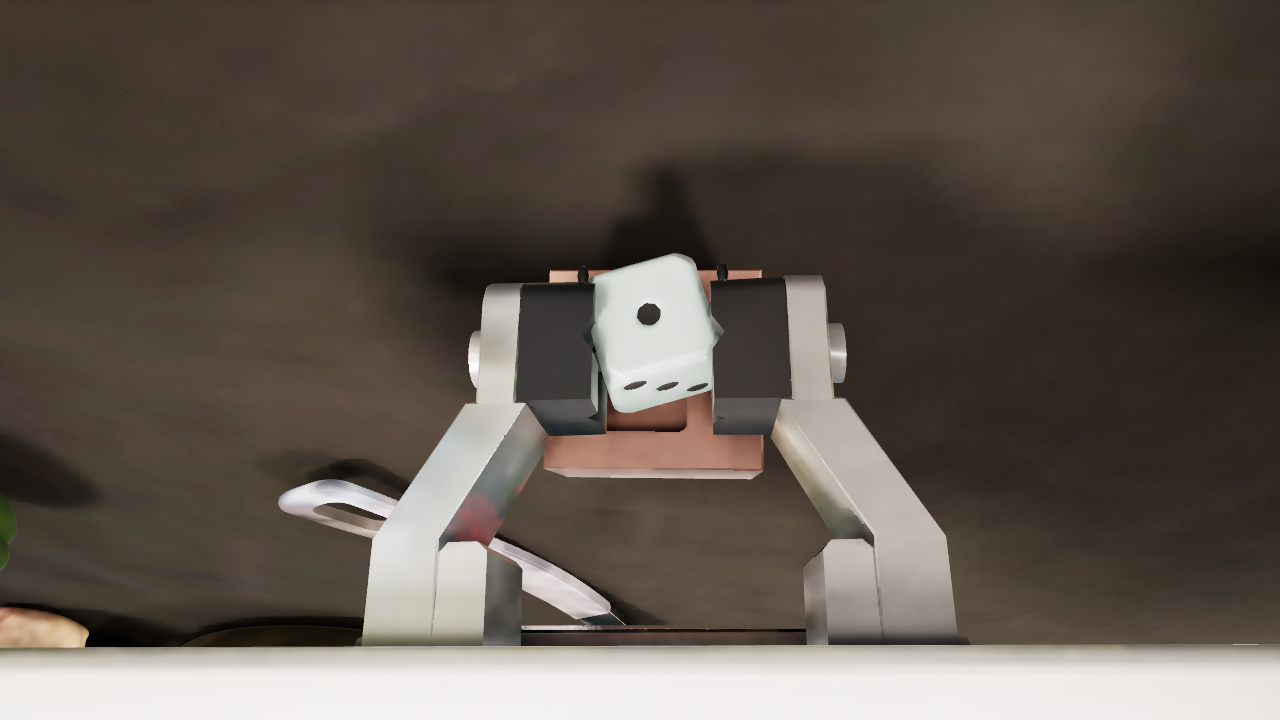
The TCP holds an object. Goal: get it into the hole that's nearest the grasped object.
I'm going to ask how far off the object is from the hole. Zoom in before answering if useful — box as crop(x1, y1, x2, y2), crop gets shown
crop(550, 230, 790, 470)
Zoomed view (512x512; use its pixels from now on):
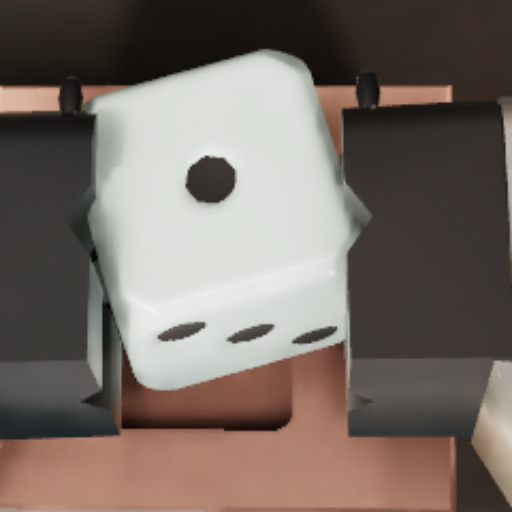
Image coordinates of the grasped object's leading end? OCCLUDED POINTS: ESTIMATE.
[225, 265]
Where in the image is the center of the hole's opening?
[181, 317]
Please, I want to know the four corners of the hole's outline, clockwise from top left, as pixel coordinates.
[72, 208], [293, 208], [292, 430], [66, 428]
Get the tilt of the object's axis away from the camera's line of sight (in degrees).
19.9 deg
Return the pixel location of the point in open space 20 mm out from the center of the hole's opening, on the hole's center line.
[161, 267]
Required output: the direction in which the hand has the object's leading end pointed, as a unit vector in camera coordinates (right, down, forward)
[0.07, 0.33, 0.94]
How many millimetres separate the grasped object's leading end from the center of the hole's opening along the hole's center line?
Can't tell exactly from nearly end-on: probably 7 to 22 mm. A side view would help.
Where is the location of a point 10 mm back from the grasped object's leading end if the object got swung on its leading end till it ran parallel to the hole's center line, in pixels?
[218, 236]
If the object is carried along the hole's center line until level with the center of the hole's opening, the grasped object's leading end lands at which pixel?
[230, 292]
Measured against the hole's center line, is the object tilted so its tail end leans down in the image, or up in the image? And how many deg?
Up, 8.9 deg
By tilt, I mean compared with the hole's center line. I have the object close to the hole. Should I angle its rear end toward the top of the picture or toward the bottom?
Bottom
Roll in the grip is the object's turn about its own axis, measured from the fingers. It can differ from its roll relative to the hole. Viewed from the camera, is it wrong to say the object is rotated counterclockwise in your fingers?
No
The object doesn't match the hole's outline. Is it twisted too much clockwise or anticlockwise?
anticlockwise
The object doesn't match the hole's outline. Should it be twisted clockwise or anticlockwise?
clockwise
